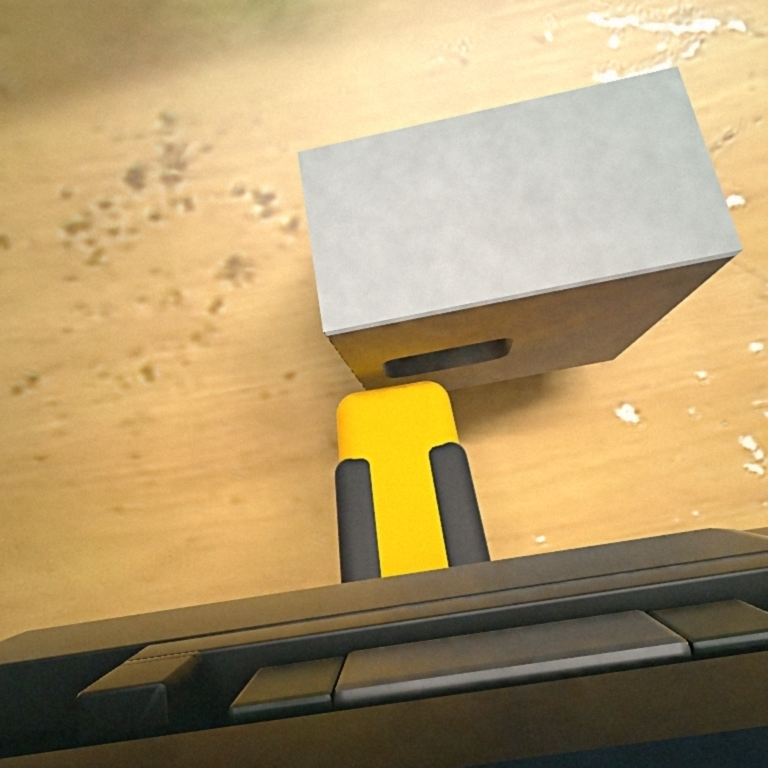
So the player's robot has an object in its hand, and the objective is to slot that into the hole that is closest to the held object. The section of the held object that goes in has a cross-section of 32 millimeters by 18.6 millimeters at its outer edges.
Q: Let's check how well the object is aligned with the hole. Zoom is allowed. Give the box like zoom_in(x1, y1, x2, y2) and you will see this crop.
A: zoom_in(180, 320, 540, 680)
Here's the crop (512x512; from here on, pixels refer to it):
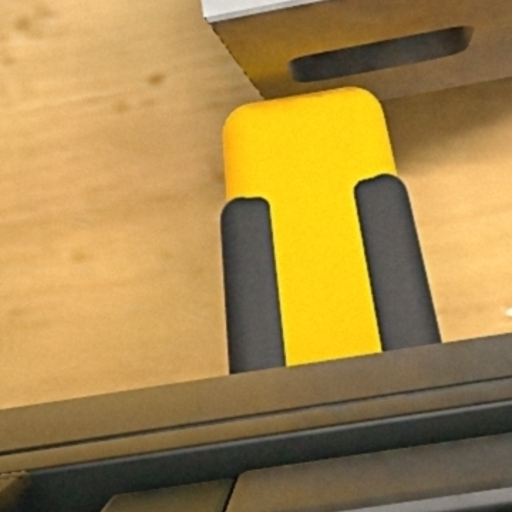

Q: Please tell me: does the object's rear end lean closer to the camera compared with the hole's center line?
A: yes

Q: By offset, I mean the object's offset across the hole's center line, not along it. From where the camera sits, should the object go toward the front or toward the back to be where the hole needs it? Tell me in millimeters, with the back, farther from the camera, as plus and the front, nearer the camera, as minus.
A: -8 mm

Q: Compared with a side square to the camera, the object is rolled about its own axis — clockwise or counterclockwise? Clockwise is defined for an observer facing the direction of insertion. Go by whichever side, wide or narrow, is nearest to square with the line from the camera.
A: counterclockwise
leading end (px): (301, 109)
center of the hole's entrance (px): (379, 56)
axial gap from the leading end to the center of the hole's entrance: 5 mm
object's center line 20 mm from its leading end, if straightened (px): (318, 213)
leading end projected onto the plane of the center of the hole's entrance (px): (296, 83)
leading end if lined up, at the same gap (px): (385, 84)
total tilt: 22°
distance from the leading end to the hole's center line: 18 mm
